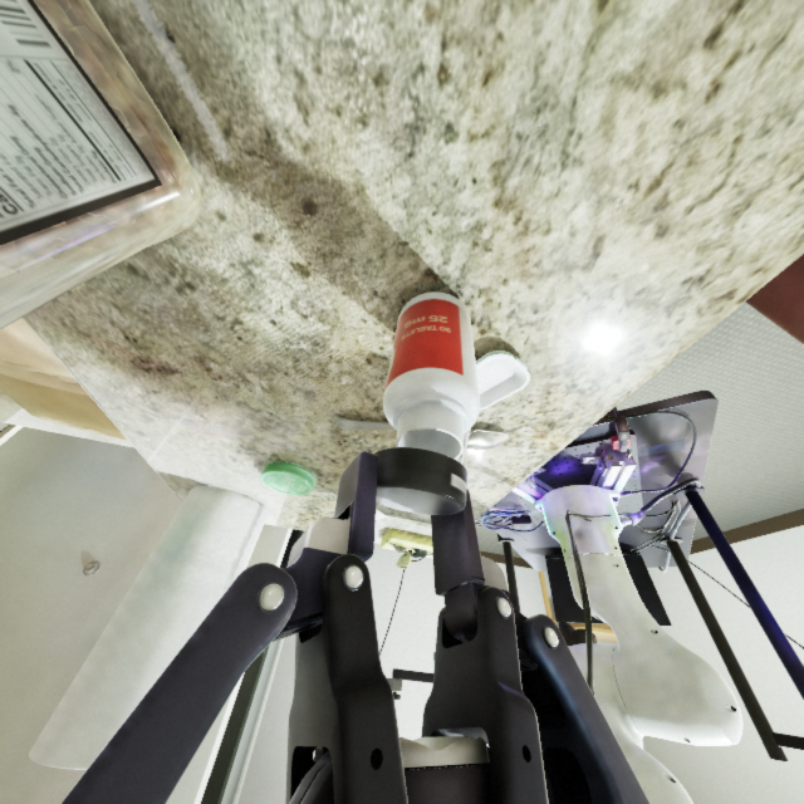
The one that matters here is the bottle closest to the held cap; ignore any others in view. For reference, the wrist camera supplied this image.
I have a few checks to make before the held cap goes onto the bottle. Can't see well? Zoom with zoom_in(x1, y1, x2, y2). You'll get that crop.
zoom_in(340, 350, 490, 500)
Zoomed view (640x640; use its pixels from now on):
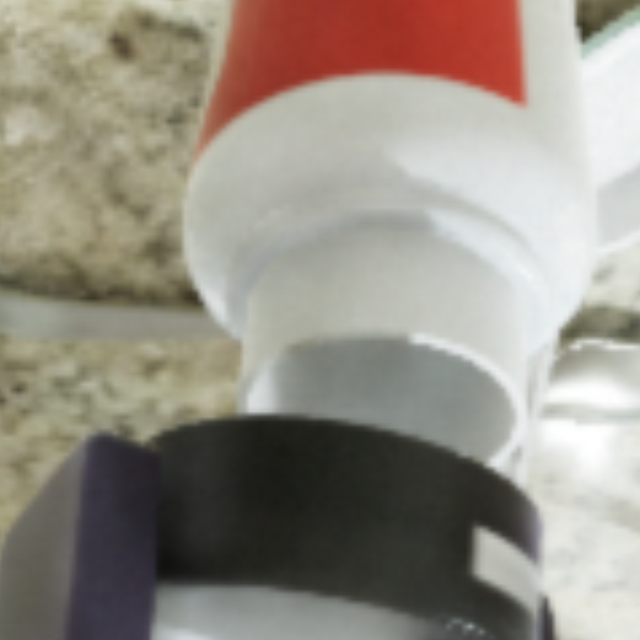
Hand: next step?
Swing the held cap's rear end 4° to the right and 9° toward the viewer, pivoting on its leading end. Shift the held cap 4.5 mm to the right and 7.8 mm away from the viewer. Then guide it straight on.
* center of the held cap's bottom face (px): (332, 500)
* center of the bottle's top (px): (380, 418)
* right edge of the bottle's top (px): (528, 427)
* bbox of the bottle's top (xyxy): [236, 330, 528, 492]
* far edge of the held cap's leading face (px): (334, 564)
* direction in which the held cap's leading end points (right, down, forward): [0.16, -0.83, 0.53]
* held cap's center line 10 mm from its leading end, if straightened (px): (325, 597)
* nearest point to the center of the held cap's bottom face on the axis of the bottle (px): (375, 542)
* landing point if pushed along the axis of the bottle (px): (340, 374)
